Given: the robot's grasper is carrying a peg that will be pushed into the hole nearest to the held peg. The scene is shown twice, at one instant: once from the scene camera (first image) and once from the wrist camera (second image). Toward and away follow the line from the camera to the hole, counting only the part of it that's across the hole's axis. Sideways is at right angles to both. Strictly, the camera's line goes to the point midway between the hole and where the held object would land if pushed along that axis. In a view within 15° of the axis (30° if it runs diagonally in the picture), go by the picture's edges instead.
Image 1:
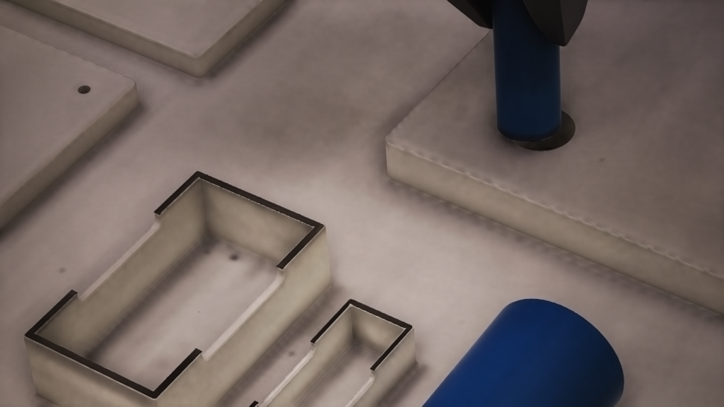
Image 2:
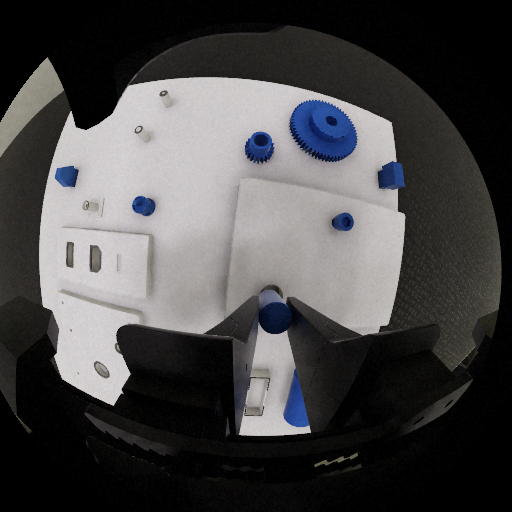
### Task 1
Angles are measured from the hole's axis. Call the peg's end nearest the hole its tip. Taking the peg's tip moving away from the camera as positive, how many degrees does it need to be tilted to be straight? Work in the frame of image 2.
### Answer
-8°
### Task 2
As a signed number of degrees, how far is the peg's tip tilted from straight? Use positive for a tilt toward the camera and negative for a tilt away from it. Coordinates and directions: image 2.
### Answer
-8°
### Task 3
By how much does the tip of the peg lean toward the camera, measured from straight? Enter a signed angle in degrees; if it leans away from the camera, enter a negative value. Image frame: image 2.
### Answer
-8°
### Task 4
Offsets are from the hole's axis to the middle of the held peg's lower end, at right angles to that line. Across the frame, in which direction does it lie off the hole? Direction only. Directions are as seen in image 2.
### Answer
left
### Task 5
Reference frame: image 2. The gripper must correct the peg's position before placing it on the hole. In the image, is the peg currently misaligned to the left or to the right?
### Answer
To the left
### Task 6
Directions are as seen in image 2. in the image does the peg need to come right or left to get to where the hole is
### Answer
right
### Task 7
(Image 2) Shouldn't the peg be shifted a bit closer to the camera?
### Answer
Yes
